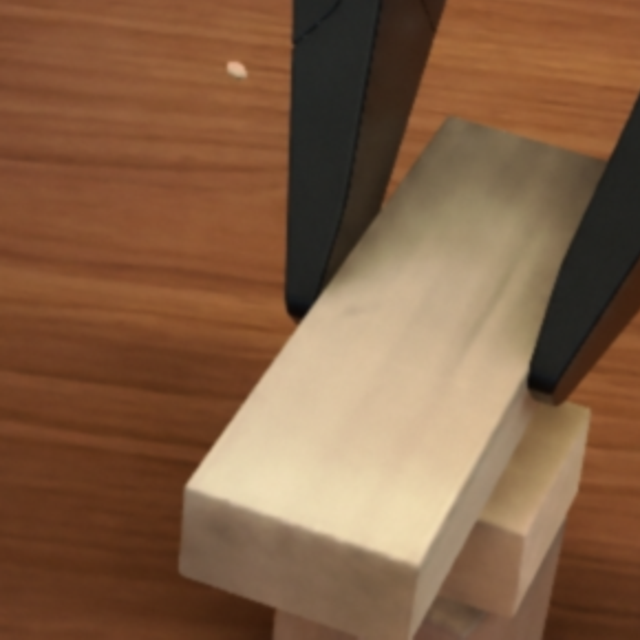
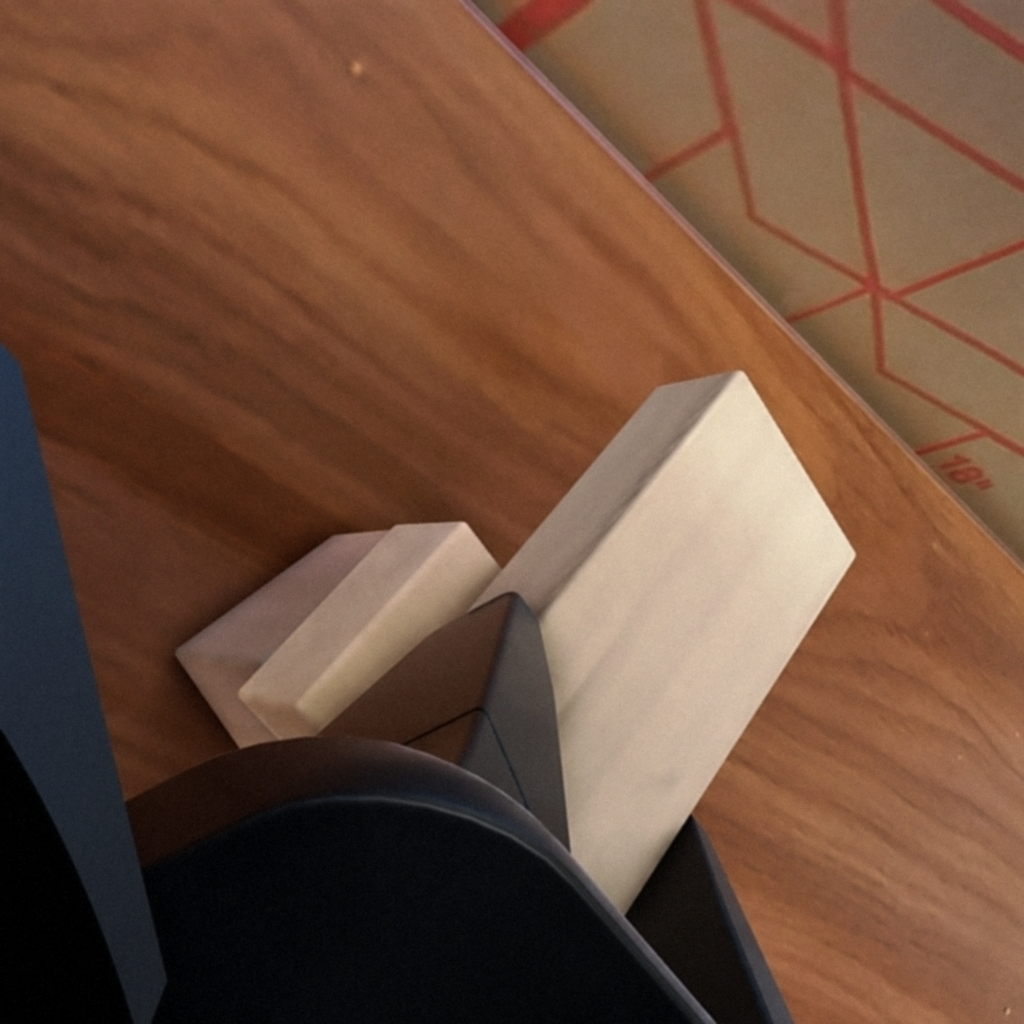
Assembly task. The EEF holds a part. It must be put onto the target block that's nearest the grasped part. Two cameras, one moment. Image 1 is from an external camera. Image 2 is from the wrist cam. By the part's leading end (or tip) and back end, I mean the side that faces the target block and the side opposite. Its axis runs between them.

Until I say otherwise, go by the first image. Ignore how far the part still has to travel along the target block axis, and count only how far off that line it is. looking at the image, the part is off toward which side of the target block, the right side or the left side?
the left side

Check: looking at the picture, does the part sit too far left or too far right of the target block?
Too far left

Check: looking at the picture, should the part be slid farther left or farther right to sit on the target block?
Farther right

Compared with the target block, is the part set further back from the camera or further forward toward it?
Further back

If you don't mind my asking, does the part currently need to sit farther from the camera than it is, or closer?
closer

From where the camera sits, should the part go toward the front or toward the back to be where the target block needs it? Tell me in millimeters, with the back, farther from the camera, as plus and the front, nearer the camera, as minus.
-1.8 mm
